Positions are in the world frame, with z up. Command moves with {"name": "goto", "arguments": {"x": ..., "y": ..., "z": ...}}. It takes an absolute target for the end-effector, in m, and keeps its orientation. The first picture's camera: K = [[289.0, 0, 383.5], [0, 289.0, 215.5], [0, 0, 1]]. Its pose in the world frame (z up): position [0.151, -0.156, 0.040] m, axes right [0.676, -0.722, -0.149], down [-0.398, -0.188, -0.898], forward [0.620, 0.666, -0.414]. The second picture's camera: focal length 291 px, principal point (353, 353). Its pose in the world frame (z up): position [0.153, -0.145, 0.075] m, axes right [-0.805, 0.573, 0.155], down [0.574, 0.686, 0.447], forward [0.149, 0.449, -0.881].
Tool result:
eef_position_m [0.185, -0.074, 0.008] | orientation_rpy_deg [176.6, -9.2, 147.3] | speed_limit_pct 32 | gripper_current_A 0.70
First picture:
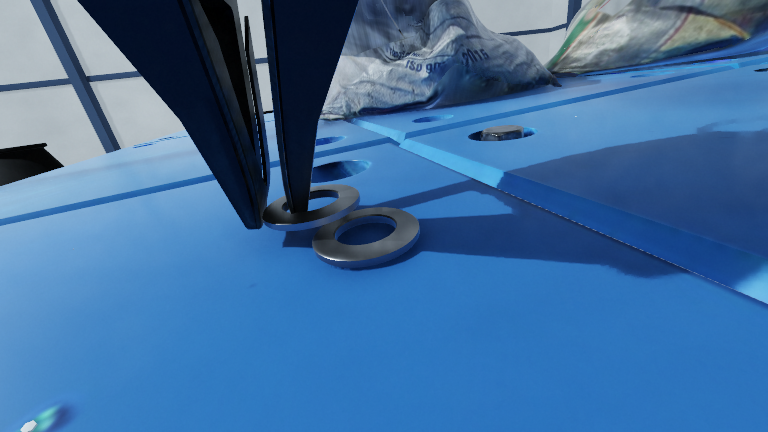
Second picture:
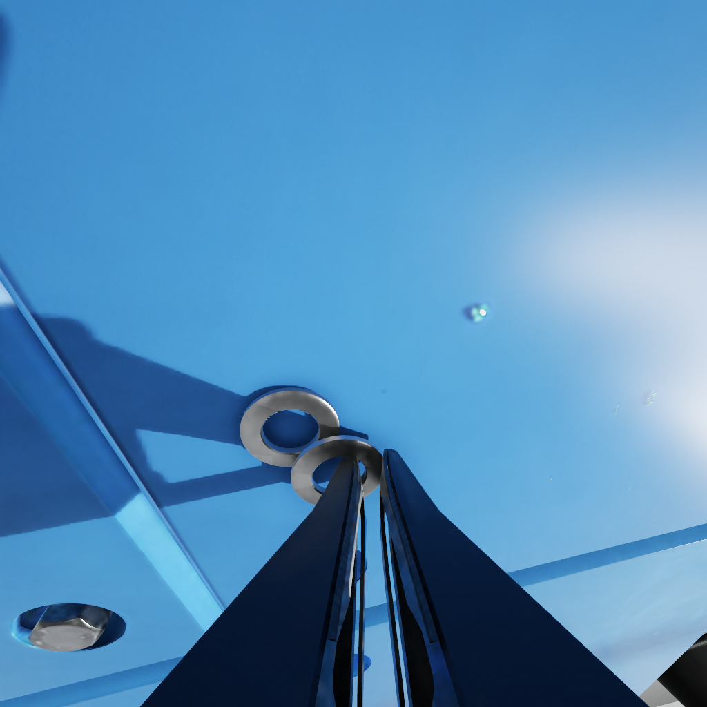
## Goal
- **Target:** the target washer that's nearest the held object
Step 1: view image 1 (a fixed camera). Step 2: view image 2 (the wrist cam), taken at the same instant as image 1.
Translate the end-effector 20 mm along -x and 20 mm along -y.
{"name": "goto", "arguments": {"x": 0.165, "y": -0.094, "z": 0.008}}
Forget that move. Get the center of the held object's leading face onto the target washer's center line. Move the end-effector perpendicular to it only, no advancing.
{"name": "goto", "arguments": {"x": 0.188, "y": -0.094, "z": 0.008}}
